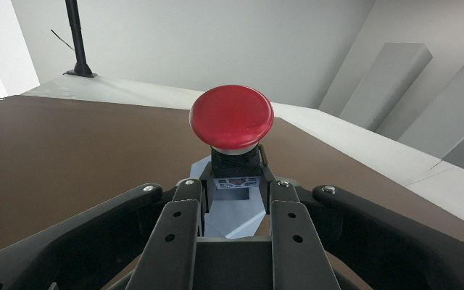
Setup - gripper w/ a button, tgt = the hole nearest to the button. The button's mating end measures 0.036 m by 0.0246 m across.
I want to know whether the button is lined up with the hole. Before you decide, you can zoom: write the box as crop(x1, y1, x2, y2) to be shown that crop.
crop(180, 80, 320, 220)
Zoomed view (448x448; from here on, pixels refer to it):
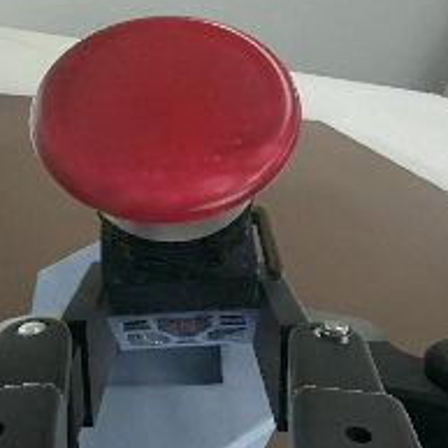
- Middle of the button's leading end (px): (184, 307)
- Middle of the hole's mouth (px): (148, 331)
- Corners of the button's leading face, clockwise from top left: (122, 275), (243, 267), (253, 343), (120, 351)
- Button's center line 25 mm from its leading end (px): (178, 265)
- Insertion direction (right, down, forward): [0.08, 0.58, 0.81]
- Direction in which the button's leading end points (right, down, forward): [0.09, 0.56, 0.82]
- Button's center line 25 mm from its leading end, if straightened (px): (179, 264)
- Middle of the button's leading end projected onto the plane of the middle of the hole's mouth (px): (185, 319)
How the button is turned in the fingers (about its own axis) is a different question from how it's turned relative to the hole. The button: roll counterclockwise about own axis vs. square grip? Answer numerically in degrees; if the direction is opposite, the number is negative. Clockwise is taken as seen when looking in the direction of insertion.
2
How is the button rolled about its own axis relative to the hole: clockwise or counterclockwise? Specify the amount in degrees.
Counterclockwise, 2 degrees
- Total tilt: 1 degree
